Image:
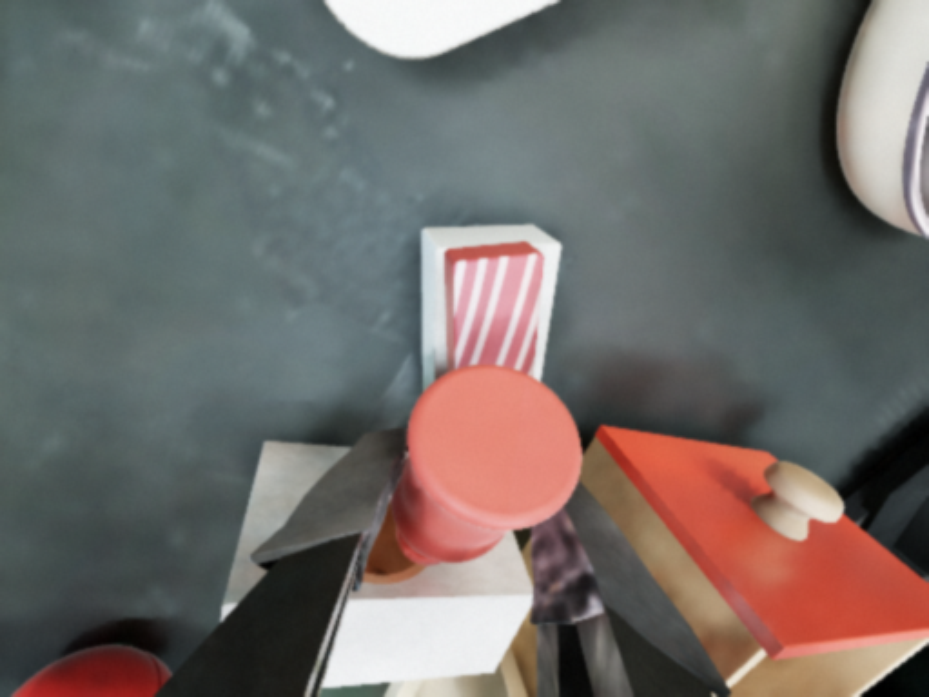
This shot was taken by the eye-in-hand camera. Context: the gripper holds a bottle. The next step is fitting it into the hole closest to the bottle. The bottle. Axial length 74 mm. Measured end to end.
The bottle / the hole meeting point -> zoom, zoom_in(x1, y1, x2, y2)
zoom_in(220, 187, 730, 697)
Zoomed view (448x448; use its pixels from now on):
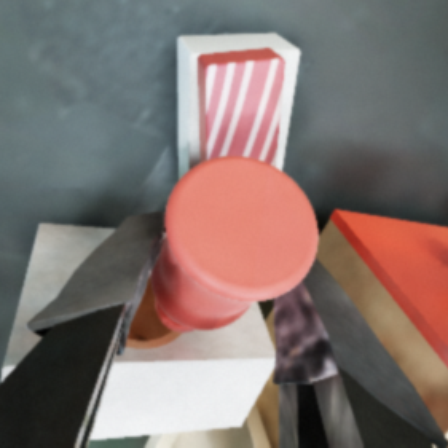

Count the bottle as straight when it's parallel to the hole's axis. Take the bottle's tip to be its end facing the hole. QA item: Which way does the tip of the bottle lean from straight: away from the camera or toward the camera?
The tip leans 28° away from the camera.

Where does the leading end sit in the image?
(183, 301)

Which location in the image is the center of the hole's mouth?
(141, 302)

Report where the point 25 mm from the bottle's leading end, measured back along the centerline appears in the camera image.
(198, 282)

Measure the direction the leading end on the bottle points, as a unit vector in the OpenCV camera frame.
[-0.24, 0.55, 0.80]

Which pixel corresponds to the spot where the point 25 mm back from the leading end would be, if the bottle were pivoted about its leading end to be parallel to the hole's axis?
(203, 248)

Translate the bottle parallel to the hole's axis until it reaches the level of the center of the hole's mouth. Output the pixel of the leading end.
(179, 312)
